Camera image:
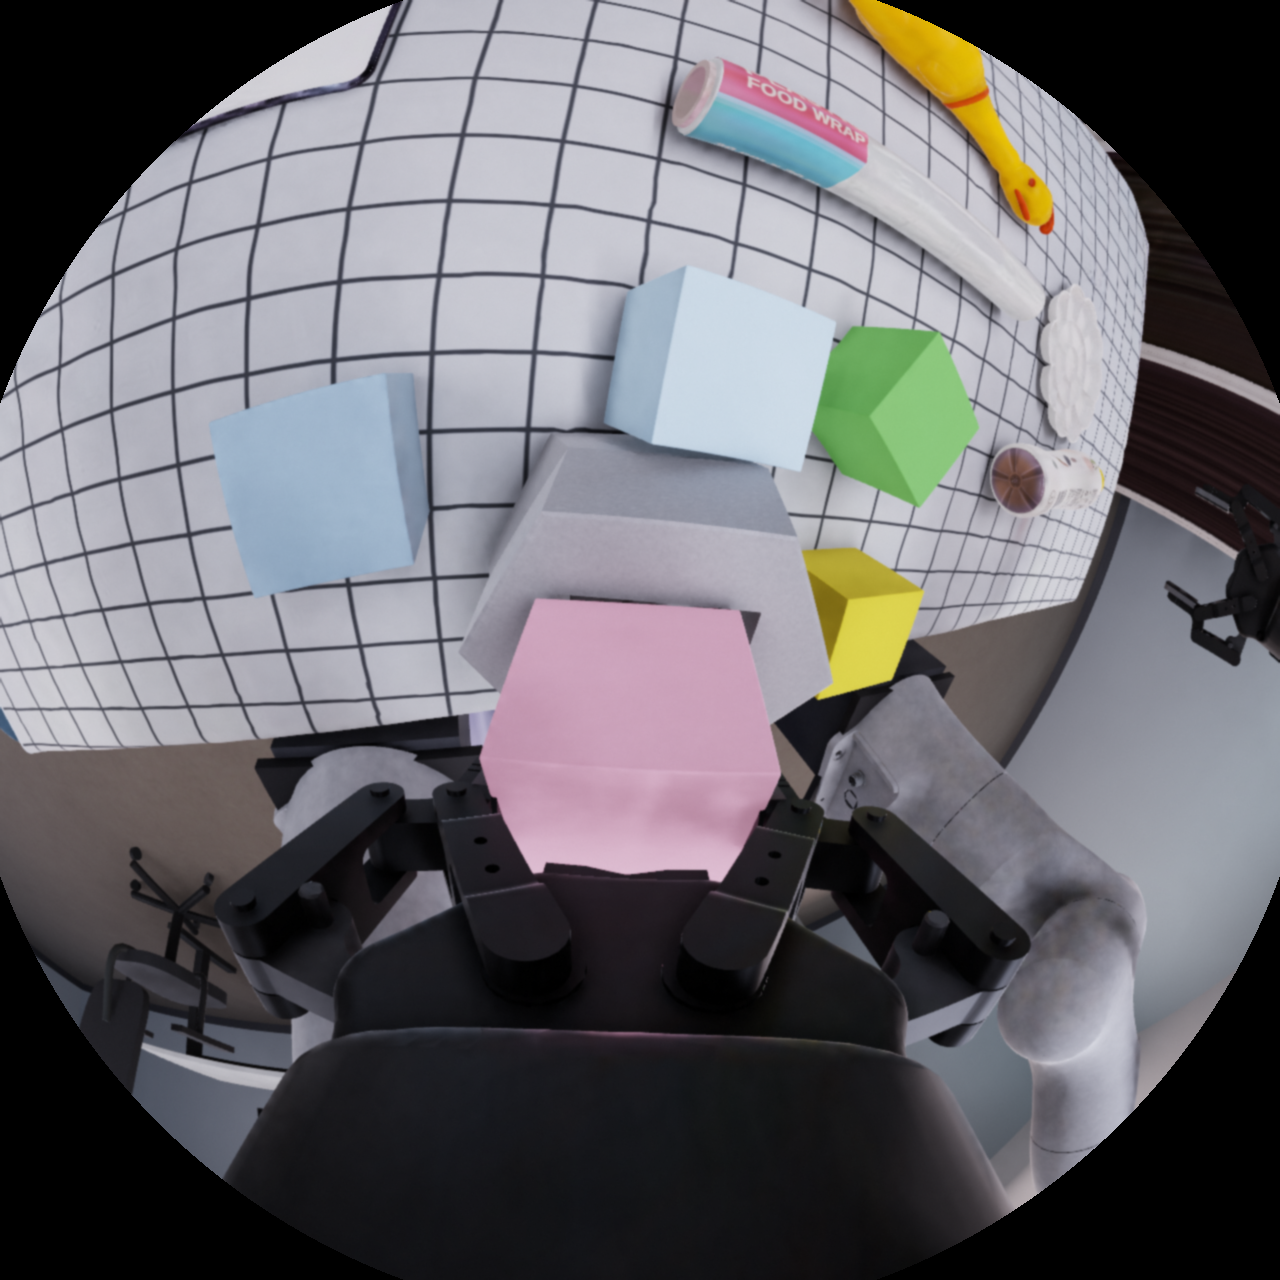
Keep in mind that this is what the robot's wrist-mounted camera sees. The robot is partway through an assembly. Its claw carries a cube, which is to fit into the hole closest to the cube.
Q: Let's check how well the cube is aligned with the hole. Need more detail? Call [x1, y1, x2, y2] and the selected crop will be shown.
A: [380, 550, 810, 980]
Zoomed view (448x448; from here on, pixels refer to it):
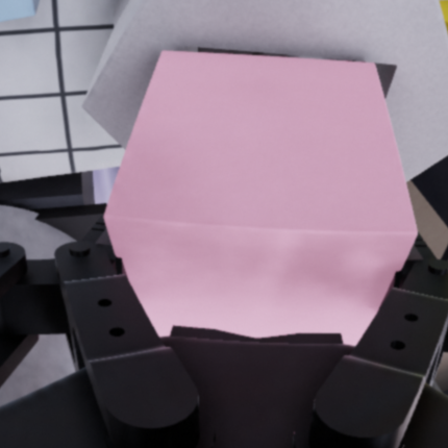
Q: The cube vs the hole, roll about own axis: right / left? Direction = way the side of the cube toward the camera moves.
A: left
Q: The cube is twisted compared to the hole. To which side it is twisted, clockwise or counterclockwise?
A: Counterclockwise
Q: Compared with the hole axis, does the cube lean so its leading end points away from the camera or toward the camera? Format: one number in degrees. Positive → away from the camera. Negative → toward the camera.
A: +9.3
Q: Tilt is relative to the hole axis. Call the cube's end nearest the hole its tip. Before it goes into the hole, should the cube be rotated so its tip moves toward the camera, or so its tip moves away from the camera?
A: It should be rotated so its tip moves toward the camera.
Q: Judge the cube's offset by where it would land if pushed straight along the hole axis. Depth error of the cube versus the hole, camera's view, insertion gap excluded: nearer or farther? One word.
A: nearer
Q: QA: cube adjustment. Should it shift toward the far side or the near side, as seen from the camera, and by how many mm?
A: Far side, 5 mm
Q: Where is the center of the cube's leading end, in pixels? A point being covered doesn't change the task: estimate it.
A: (263, 136)
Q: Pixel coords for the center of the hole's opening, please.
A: (281, 126)
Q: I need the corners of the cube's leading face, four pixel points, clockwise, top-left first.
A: (161, 49), (375, 61), (343, 203), (175, 194)
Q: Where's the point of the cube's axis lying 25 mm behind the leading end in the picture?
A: (261, 187)
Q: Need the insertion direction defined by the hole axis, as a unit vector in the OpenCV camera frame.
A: [0.04, -0.72, 0.70]
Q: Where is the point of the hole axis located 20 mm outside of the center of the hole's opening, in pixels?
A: (280, 168)
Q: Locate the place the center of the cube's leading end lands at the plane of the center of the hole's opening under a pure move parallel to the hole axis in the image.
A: (264, 116)
